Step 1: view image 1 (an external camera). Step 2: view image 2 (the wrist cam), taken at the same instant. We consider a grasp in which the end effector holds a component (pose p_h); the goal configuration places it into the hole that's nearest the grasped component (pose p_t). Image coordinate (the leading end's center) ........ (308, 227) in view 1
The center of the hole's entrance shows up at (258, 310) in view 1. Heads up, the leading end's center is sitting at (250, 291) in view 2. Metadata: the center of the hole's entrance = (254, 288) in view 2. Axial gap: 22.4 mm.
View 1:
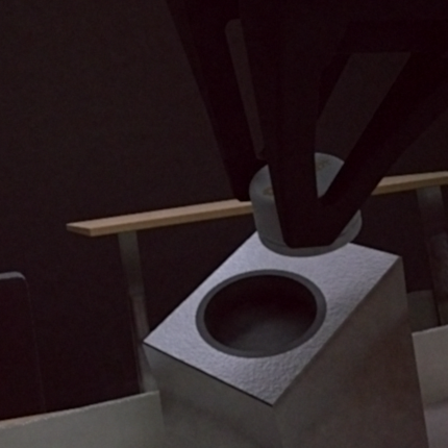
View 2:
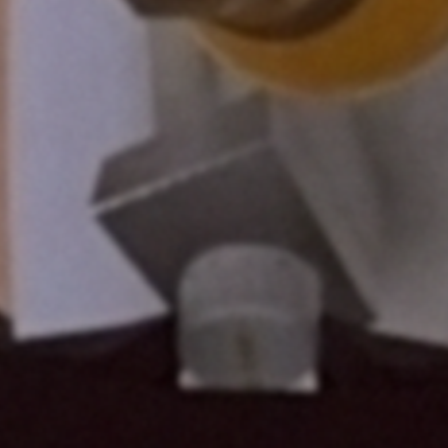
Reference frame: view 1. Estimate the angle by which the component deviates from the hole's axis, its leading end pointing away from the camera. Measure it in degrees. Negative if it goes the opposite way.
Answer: -1
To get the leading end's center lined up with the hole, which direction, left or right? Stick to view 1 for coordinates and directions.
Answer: Left
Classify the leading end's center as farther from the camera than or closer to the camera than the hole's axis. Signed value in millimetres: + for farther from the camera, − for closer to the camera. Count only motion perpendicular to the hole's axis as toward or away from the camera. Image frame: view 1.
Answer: 10
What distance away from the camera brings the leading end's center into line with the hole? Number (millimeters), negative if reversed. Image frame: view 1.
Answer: -10
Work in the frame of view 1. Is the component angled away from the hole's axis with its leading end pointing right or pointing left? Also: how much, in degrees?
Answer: 1° right
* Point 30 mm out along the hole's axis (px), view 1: (240, 239)
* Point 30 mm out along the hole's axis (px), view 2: (255, 376)
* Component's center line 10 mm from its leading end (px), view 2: (249, 324)
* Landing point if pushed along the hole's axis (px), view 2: (249, 227)
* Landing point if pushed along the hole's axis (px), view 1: (318, 280)
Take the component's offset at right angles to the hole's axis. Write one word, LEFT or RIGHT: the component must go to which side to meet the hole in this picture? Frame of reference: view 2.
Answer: RIGHT
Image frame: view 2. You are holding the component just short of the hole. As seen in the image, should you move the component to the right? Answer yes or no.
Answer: Yes
